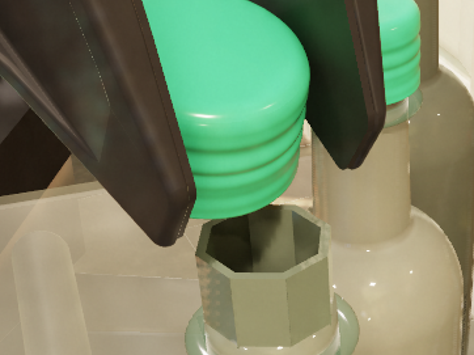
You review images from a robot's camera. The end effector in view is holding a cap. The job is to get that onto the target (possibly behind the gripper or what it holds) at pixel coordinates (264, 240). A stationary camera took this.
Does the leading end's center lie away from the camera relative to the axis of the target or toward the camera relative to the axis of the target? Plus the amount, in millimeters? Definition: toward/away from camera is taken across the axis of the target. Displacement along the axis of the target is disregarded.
Toward, 4.4 mm
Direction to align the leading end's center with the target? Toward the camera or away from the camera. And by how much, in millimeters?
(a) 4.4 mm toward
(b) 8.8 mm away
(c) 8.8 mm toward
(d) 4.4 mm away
d
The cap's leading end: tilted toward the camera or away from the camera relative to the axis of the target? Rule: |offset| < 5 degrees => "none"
Away
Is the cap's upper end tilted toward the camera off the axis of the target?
Yes
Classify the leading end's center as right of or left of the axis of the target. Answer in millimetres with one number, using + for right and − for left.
-7.2
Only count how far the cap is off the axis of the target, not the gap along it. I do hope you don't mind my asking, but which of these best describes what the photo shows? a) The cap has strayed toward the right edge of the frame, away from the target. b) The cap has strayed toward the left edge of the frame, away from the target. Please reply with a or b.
b
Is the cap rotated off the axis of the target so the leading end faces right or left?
Left
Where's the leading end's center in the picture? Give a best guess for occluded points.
[200, 148]
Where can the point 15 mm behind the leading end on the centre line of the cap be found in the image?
[205, 57]
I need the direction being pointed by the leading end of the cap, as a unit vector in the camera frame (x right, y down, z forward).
[-0.23, 0.59, 0.77]
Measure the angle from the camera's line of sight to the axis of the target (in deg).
55.4 degrees
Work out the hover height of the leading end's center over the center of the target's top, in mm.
18.4 mm
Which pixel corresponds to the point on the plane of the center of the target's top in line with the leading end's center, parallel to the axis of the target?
[215, 262]
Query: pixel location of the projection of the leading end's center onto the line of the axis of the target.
[253, 128]
